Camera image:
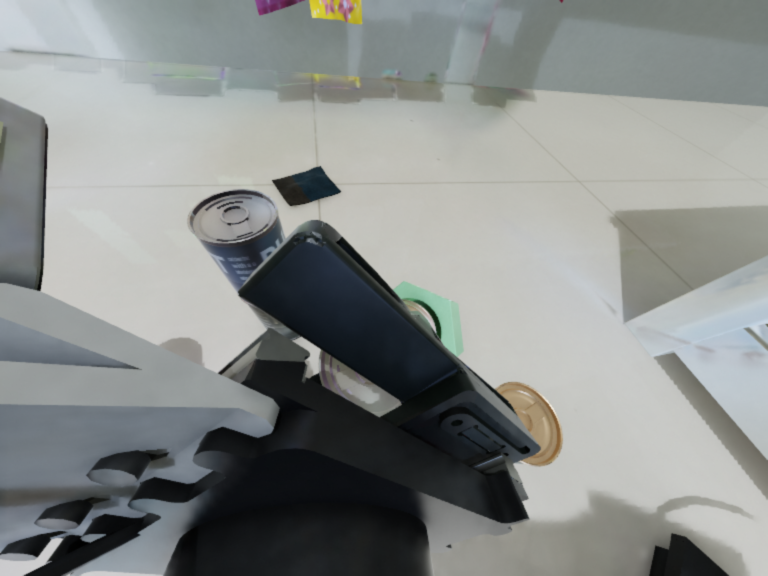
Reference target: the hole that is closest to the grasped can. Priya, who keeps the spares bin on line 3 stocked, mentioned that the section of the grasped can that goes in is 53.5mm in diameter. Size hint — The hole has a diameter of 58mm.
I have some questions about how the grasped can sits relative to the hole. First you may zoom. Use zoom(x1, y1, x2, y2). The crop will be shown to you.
zoom(330, 250, 470, 390)
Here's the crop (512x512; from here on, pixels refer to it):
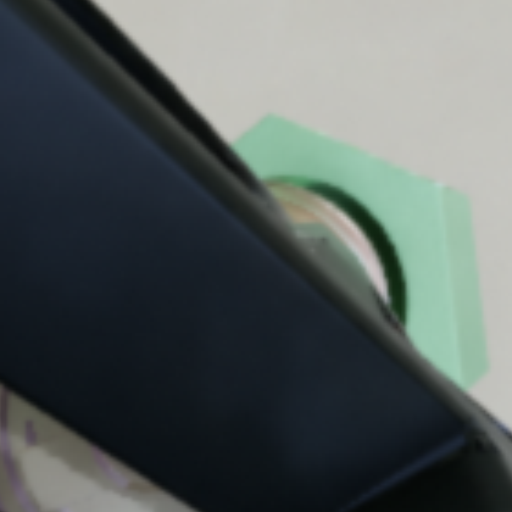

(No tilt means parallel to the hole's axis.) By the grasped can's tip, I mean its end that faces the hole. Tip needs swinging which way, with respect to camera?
Toward the camera.

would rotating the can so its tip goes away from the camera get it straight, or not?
no

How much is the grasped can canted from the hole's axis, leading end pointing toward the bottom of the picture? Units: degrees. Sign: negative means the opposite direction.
-12

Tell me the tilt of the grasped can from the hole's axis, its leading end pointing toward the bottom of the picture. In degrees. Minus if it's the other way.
-12

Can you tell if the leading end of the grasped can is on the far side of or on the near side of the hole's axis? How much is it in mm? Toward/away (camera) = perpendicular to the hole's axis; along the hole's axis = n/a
Near side, 0.6 mm

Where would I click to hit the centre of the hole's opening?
(284, 297)

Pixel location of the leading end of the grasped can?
(267, 299)

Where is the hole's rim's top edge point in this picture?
(264, 177)

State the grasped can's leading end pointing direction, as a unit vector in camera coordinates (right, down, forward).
[0.31, -0.08, 0.95]

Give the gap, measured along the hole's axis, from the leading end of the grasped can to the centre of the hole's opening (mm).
12.6 mm

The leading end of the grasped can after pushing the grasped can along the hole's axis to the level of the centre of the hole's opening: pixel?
(286, 296)
